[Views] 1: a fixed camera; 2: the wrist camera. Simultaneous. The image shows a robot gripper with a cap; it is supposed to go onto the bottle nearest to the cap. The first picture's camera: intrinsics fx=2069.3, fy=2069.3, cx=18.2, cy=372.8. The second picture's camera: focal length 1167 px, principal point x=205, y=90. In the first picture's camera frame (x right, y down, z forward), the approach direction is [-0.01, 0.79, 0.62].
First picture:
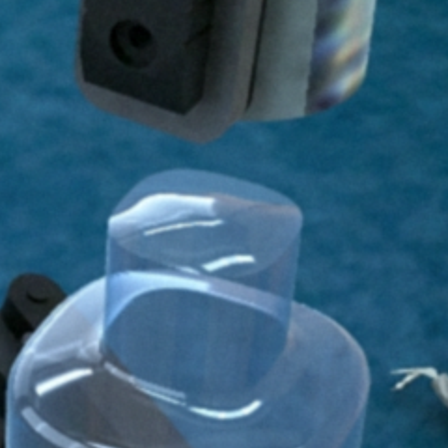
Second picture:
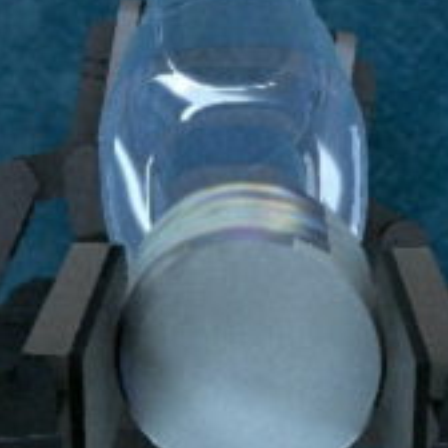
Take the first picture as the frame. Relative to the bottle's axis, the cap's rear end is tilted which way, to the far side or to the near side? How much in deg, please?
far side, 1°

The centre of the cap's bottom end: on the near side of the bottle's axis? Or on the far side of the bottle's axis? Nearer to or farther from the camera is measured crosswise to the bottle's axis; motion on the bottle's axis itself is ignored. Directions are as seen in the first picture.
near side
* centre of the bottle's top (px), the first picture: x=205, y=220
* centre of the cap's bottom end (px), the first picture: x=236, y=58
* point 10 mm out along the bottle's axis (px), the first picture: x=209, y=161
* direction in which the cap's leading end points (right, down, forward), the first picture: [-0.01, 0.80, 0.60]
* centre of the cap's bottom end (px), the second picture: x=250, y=298
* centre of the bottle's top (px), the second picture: x=235, y=241
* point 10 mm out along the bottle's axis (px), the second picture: x=235, y=267
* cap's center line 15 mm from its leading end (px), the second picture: x=250, y=352
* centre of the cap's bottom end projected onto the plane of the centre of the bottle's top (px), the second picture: x=246, y=220
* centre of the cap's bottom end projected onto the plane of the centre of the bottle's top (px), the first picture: x=222, y=233
